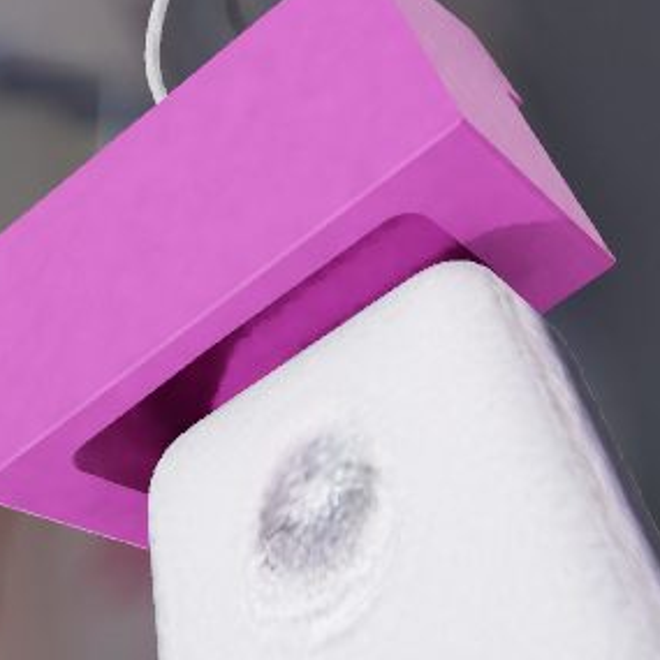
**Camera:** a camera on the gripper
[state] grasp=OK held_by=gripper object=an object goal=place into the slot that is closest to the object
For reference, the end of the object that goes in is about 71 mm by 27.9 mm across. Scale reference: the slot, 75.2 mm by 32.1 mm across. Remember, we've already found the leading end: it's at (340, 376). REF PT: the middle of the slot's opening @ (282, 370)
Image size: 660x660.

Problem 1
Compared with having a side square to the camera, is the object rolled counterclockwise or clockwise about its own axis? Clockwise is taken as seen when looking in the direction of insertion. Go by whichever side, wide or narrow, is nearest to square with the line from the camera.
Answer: counterclockwise
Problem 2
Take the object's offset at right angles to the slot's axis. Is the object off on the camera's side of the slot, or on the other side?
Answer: the other side
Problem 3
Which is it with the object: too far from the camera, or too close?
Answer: Too far from the camera, 2.4 mm.
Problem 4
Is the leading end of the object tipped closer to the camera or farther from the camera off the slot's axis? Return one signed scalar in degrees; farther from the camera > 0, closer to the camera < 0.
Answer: 5
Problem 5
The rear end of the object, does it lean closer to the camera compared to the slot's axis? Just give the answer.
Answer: yes
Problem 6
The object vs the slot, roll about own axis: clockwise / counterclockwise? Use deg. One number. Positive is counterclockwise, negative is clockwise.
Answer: 0
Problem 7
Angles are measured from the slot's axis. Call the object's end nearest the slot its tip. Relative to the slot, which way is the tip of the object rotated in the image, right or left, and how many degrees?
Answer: Right, 5 degrees
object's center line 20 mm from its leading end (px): (367, 480)
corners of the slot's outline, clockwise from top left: (55, 462), (407, 200), (507, 279), (182, 506)
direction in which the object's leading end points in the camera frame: [-0.19, -0.60, 0.78]
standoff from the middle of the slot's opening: 3.5 mm
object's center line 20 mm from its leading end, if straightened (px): (379, 482)
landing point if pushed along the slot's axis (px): (334, 360)
